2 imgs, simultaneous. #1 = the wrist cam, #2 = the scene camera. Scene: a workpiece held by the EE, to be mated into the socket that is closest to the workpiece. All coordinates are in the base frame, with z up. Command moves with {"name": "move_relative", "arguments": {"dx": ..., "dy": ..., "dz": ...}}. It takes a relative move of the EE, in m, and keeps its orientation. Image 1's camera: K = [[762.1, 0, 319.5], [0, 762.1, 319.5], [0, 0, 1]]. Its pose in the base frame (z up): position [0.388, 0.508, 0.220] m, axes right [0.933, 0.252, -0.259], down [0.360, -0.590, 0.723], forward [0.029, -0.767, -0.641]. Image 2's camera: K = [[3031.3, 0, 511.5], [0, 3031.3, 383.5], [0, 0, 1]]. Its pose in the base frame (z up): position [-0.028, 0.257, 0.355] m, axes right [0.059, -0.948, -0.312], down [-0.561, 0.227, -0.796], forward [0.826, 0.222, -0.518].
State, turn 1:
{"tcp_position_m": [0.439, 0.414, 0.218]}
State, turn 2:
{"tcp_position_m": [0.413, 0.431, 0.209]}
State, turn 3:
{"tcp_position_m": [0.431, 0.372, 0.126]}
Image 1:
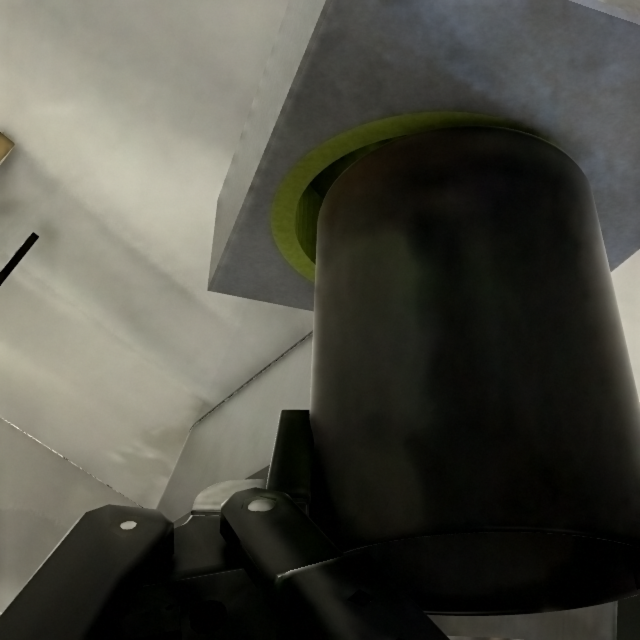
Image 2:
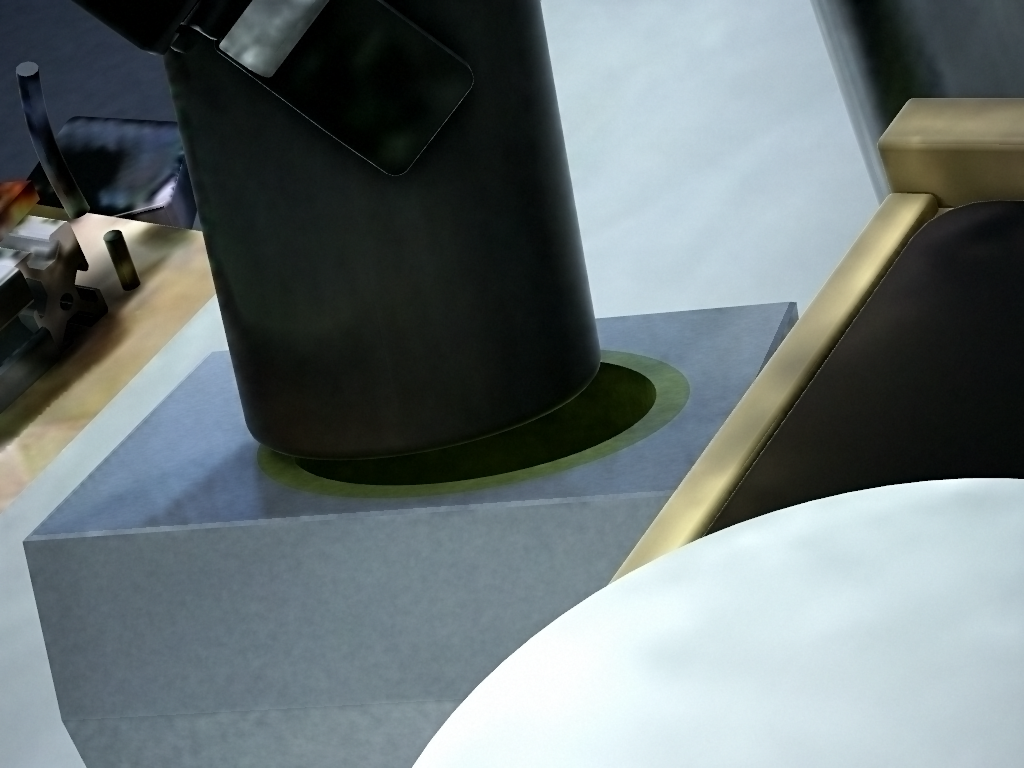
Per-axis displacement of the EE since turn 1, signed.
[-0.008, -0.042, -0.092]

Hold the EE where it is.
{"name": "move_relative", "arguments": {"dx": 0.000, "dy": 0.000, "dz": 0.000}}

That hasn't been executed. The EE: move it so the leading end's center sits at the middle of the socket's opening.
{"name": "move_relative", "arguments": {"dx": -0.004, "dy": -0.008, "dz": -0.003}}
